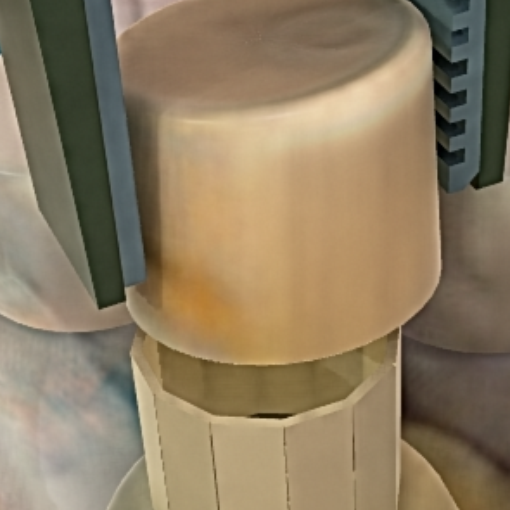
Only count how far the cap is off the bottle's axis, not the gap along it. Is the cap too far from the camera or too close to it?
Too far from the camera, by 6 mm.

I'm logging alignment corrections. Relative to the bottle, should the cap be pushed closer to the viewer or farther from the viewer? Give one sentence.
It should be pushed closer to the viewer.

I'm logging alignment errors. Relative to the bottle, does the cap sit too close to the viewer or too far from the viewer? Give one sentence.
It sits too far from the viewer.

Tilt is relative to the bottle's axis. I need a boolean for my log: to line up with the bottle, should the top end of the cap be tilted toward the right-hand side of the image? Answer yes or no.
yes

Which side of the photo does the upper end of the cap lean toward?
The left.

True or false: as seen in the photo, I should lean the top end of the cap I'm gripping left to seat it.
False

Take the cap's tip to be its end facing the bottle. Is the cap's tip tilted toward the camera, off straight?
Yes.

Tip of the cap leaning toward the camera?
Yes

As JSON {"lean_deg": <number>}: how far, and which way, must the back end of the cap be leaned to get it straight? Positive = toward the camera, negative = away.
{"lean_deg": 7}

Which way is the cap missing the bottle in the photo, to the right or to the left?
It's missing it to the right.
